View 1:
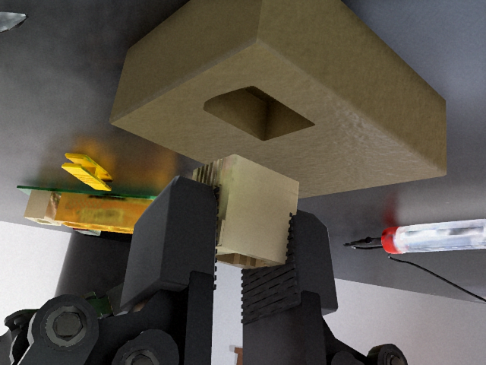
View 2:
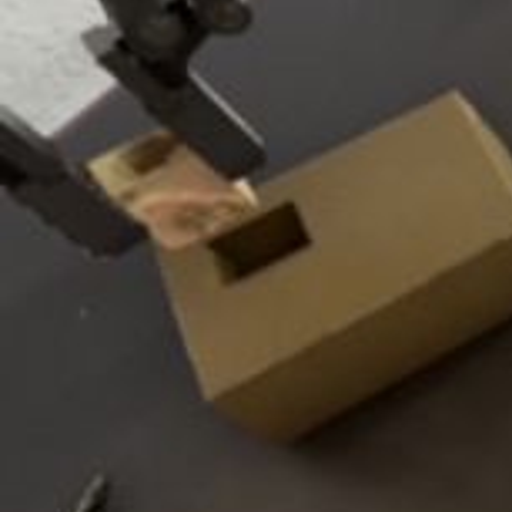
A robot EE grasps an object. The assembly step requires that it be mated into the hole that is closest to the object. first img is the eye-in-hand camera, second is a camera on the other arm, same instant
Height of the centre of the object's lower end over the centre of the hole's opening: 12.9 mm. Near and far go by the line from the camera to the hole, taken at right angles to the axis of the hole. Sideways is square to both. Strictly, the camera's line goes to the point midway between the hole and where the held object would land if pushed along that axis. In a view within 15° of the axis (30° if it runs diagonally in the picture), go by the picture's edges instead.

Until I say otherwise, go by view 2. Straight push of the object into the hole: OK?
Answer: Not yet. Twist the object 3.4° clockwise, as seen from its rear end. Then slide it straight in.
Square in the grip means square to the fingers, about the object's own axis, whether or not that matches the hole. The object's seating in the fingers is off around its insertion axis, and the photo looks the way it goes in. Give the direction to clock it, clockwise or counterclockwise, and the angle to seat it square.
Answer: counterclockwise, 9.0°
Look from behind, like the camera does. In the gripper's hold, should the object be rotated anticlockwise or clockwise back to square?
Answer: It should be rotated anticlockwise by 9.0 degrees.
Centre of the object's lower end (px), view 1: [244, 175]
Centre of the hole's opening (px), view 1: [256, 115]
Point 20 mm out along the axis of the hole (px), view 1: [242, 212]
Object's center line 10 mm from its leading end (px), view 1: [238, 227]
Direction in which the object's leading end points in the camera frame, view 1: [0.12, -0.93, 0.34]
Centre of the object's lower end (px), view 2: [205, 210]
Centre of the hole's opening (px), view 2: [253, 245]
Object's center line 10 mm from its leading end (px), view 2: [165, 178]
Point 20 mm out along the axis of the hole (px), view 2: [179, 186]
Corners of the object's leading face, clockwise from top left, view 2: [151, 215], [239, 169], [258, 205], [169, 253]
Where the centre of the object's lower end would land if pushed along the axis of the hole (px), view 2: [251, 247]
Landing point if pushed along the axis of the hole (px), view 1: [253, 115]
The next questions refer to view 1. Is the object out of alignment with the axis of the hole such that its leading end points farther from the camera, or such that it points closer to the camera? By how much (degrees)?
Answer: 1.5° farther
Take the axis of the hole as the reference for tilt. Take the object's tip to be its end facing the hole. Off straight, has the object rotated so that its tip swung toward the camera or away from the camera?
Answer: Away from the camera
